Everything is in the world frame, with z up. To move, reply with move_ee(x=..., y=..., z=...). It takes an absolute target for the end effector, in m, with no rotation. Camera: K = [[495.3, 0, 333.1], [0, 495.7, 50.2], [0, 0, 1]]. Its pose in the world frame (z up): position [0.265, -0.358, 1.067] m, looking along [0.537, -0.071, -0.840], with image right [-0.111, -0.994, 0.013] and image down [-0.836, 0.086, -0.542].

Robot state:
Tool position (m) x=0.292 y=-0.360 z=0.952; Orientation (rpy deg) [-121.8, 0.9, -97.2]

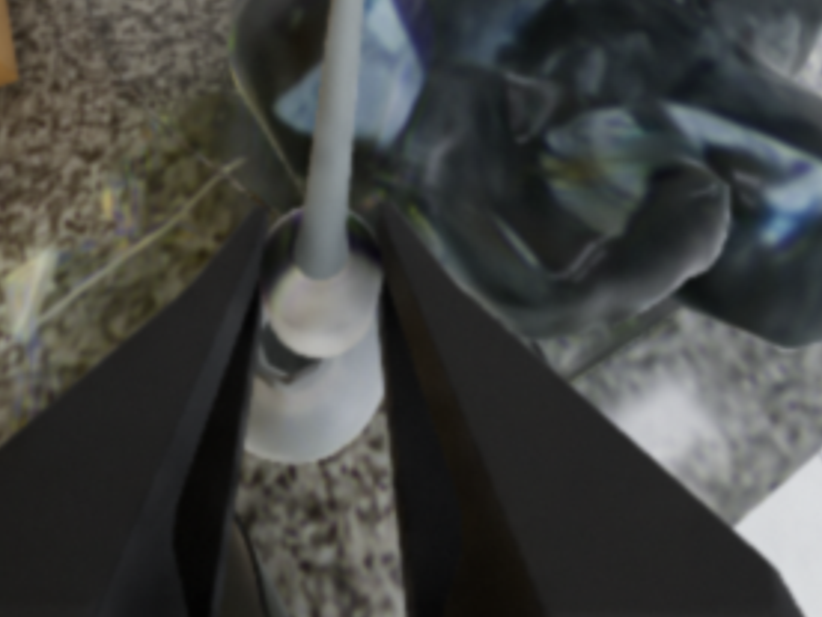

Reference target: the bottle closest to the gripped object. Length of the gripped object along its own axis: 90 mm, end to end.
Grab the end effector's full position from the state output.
x=0.292 y=-0.360 z=0.952
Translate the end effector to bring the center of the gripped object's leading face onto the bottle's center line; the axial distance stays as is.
move_ee(x=0.286, y=-0.351, z=0.952)
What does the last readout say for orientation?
[-121.8, 0.9, -97.2]
